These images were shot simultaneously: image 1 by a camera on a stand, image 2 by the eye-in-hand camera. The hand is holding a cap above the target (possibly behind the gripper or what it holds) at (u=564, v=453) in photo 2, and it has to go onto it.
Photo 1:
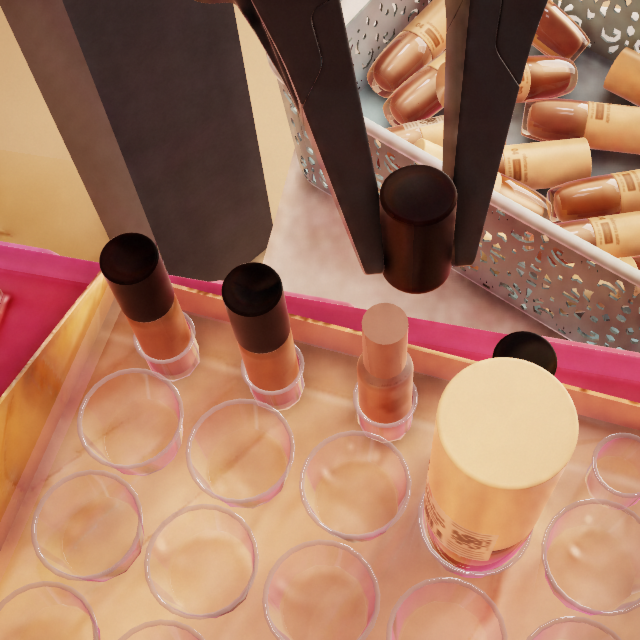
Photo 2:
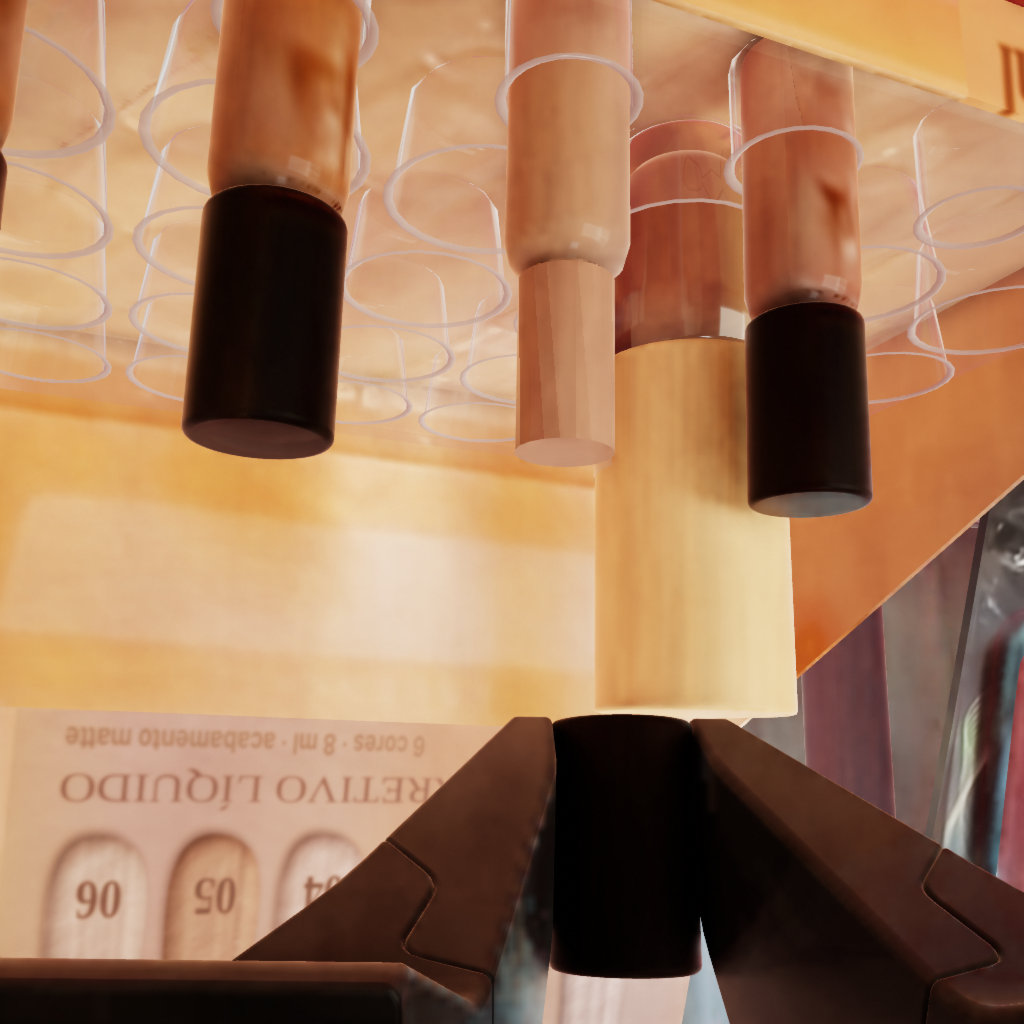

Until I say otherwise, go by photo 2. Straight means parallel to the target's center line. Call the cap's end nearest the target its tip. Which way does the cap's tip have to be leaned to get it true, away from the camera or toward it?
Toward

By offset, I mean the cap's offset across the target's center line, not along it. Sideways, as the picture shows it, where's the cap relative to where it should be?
Too far right

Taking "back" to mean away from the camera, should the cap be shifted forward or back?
forward

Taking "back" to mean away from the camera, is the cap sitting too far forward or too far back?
too far back

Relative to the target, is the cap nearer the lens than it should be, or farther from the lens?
Farther
